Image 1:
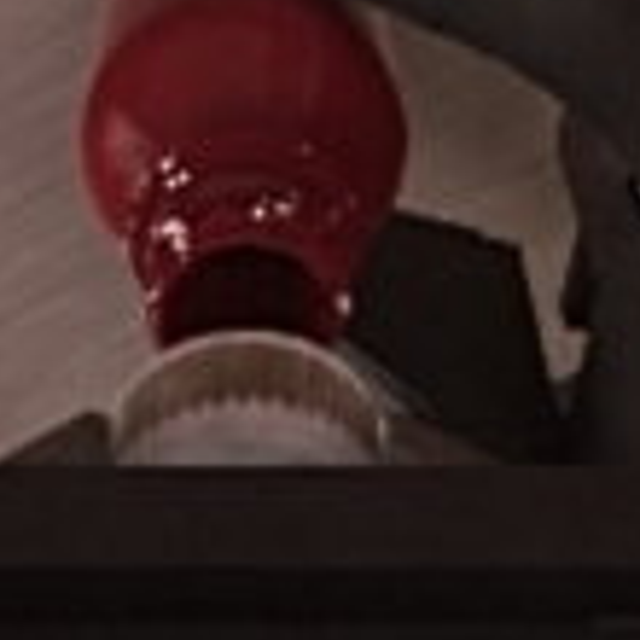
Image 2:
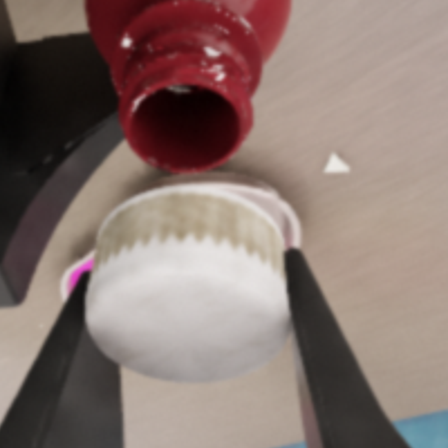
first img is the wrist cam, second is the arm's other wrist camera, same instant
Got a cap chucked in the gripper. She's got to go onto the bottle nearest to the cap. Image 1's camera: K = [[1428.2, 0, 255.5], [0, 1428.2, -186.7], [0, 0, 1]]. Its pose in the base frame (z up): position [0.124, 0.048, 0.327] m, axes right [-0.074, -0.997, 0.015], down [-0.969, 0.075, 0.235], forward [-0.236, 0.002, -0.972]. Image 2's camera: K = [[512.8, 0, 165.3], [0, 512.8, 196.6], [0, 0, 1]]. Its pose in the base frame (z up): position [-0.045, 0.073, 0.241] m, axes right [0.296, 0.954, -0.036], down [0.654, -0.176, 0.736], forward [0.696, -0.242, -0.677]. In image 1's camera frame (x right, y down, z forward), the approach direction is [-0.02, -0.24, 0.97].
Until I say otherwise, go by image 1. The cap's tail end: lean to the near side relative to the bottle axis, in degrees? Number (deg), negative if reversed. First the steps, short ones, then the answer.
If it were straight, the cap would be seen about 37° from end-on
It's seen about 43° from end-on
Its tail end leans 43 - 37 = 6° to the far side, so its leading end points to the near side
Answer: -6
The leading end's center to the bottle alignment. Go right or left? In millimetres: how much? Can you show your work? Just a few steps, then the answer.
Leading end at (243,444), bottle at (246,318)
Gap along the axis ≈ 27.9 mm
Pushed straight on, it lands at (242,300)
Its miss has a component of 4.3 px left
Scale that way ≈ 7.76 px/mm
Offset = 4.3 / 7.76 = 0.6 mm
Answer: right, 0.6 mm
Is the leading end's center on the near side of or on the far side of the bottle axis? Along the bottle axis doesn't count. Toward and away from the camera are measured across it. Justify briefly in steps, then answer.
Image 1: leading end at (243,444), bottle at (246,318)
Image 2: leading end at (189,254), bottle at (184,130)
Let g be the gap along the axis, d the offset away from image 1's camera, and s the offset to the right in image 1
s ≈ -0.6 mm
In image 1 it looks 13.0 mm out along the axis: 0.55 g + 0.84 d = 13.0
In image 2 it looks 19.9 mm out along the axis: 0.64 g - 0.75 d + 0.17 s = 19.9
Solving: g = 27.9 mm, d = -2.8 mm
Answer: near side
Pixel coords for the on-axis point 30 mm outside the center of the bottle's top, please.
(249,478)
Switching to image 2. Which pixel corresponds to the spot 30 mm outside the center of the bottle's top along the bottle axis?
(182,255)
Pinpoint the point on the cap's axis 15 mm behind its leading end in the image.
(186,334)
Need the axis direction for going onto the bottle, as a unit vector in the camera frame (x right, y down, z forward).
[0.04, -0.74, 0.68]
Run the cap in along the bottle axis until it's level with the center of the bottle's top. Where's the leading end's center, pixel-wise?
(190,140)
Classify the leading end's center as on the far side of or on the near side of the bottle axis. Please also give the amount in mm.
far side, 2.5 mm
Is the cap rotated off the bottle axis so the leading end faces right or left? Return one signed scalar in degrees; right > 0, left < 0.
2
